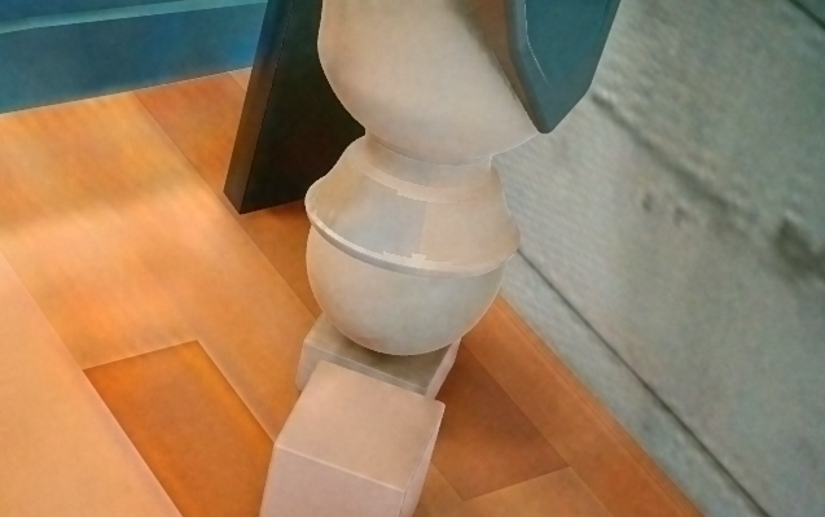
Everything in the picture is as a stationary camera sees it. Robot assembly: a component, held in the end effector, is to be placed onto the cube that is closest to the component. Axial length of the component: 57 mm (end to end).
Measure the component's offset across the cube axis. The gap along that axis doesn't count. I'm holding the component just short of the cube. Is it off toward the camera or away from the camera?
It's off away from the camera.

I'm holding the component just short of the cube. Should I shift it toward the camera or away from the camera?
I should shift it toward the camera.

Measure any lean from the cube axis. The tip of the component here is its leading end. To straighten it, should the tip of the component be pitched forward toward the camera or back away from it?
The tip should be pitched back away from the camera.

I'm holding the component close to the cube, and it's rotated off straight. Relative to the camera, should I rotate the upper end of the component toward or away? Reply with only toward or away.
toward

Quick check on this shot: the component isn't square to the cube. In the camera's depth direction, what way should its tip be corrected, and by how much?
Away from the camera, 11°
